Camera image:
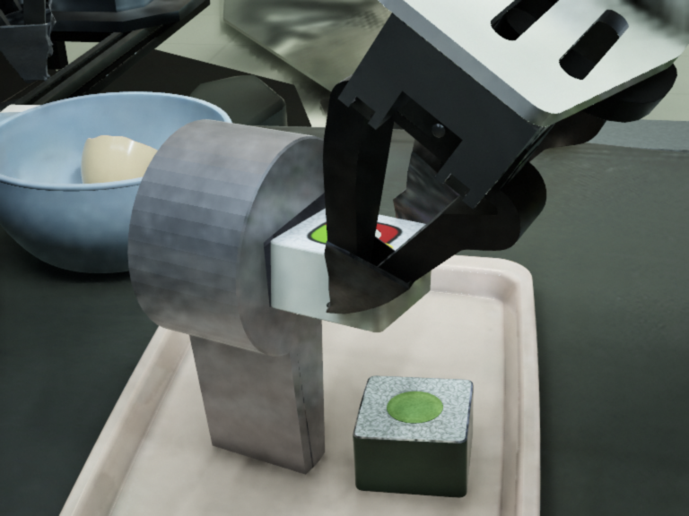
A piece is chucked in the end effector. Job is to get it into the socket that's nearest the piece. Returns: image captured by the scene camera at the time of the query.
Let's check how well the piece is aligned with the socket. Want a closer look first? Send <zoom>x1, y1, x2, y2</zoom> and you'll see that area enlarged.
<zoom>130, 130, 390, 390</zoom>
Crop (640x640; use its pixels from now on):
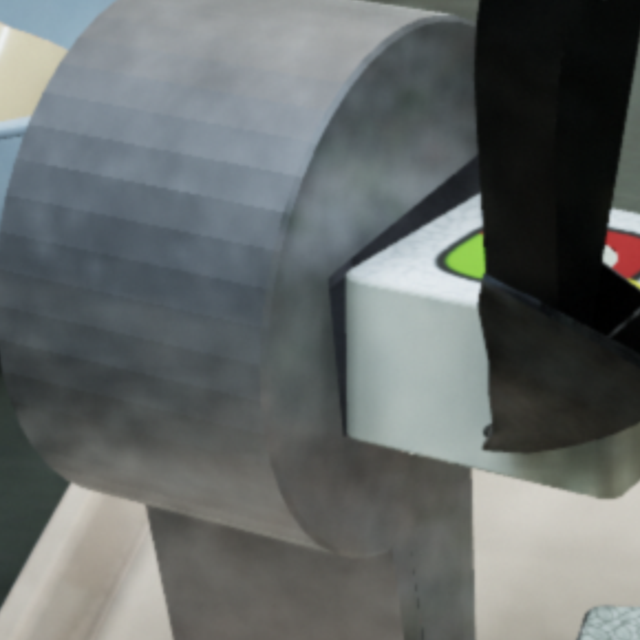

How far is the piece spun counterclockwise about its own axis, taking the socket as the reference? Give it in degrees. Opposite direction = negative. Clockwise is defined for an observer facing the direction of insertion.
-7

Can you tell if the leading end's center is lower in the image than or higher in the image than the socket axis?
lower

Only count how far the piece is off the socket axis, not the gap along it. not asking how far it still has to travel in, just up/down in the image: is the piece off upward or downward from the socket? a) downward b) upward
a

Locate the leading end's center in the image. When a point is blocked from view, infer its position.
[417, 306]

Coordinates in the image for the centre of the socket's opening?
[416, 289]

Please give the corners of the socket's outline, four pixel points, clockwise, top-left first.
[327, 277], [485, 148], [495, 300], [343, 438]

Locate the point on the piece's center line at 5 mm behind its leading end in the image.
[452, 314]

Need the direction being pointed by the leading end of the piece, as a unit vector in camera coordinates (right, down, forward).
[-0.88, -0.19, 0.43]

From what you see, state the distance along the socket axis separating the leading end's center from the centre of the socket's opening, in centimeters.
0.11

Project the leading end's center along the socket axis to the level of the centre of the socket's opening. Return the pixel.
[409, 304]
